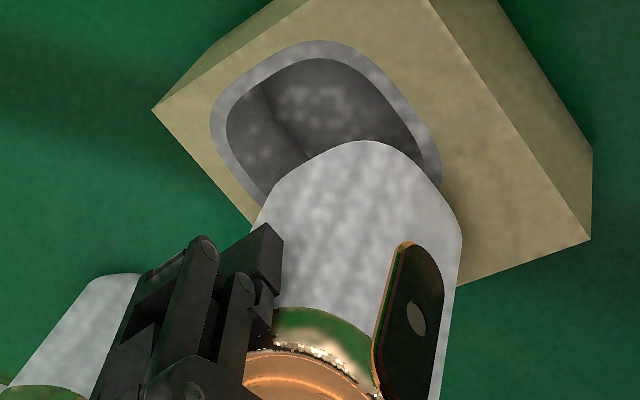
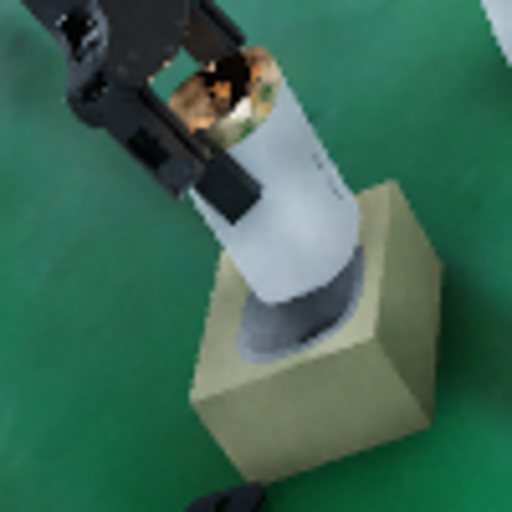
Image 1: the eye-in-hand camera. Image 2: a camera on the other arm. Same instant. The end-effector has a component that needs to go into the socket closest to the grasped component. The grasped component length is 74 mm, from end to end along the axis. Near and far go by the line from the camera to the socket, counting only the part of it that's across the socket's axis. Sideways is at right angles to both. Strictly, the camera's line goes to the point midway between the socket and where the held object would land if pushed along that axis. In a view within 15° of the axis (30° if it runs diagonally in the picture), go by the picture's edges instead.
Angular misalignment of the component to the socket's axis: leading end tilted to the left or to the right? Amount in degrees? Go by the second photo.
Right, 2°

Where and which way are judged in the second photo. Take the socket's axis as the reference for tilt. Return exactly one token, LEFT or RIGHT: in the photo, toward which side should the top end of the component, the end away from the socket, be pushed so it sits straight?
RIGHT

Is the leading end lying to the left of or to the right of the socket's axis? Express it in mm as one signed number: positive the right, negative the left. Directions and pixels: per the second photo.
12.8

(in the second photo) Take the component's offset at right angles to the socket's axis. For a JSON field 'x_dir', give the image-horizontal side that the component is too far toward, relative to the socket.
right

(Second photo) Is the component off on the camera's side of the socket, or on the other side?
the other side

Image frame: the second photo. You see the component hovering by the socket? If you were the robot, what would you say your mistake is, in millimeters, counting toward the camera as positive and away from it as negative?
-19.5 mm

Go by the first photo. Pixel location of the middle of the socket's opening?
(322, 151)

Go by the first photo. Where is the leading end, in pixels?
(364, 220)

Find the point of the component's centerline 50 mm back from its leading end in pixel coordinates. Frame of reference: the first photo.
(321, 352)

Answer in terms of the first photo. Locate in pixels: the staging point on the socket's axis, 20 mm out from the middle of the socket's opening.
(299, 194)

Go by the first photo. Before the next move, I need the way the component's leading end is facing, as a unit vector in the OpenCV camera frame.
[0.24, -0.58, 0.78]

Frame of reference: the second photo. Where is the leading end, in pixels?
(310, 254)

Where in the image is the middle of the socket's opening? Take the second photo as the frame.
(300, 300)

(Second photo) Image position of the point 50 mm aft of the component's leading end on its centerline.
(243, 147)

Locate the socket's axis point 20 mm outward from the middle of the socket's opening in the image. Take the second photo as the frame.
(274, 258)

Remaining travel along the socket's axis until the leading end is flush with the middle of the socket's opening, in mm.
1.8 mm

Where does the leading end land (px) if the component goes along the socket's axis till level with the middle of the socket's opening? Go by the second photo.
(312, 258)

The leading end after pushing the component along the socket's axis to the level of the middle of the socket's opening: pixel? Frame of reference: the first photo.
(365, 216)

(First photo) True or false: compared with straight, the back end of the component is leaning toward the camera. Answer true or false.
true

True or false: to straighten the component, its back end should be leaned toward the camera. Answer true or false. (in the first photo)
false

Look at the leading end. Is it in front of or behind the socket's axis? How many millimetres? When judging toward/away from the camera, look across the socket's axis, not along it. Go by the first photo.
Behind, 14.3 mm

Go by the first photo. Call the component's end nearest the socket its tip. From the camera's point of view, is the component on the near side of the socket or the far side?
The far side.

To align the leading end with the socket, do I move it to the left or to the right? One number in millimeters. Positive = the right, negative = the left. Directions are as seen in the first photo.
-18.4

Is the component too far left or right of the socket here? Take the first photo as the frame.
right
